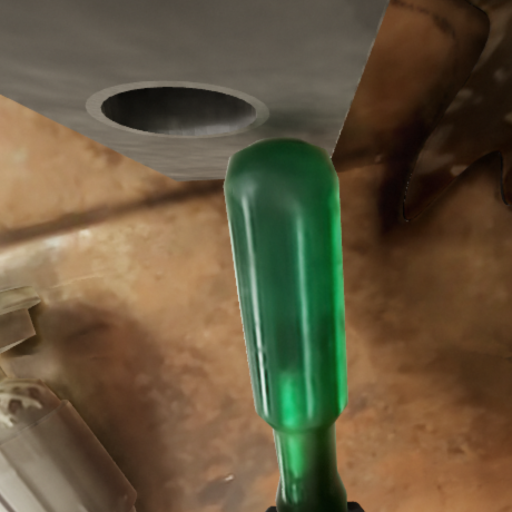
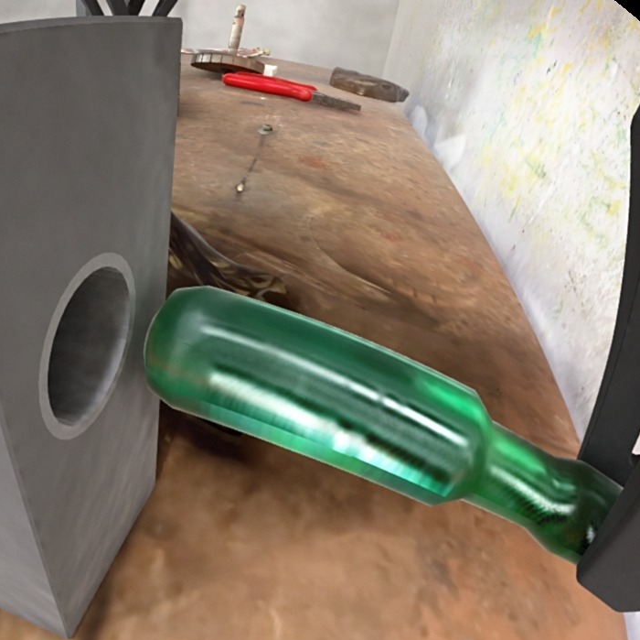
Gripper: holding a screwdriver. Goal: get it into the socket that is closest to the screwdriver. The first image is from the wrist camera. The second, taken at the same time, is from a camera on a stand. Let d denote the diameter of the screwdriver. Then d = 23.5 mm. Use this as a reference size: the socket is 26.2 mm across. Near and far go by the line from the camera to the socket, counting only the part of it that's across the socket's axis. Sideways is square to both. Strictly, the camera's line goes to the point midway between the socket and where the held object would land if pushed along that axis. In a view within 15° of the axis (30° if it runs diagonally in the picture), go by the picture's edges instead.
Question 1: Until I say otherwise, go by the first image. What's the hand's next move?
Move the screwdriver 17.0 mm left and 4.8 mm to the near side. Then guide it straight in.
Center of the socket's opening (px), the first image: x=183, y=115
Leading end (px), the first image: x=277, y=140
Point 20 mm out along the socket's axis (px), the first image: x=199, y=233
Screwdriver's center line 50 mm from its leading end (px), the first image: x=298, y=375
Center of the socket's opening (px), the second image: x=93, y=347
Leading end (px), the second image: x=152, y=335
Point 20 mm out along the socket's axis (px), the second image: x=215, y=383
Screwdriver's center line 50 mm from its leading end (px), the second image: x=415, y=430
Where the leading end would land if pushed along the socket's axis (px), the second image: x=137, y=331
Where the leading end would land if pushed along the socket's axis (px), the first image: x=276, y=122
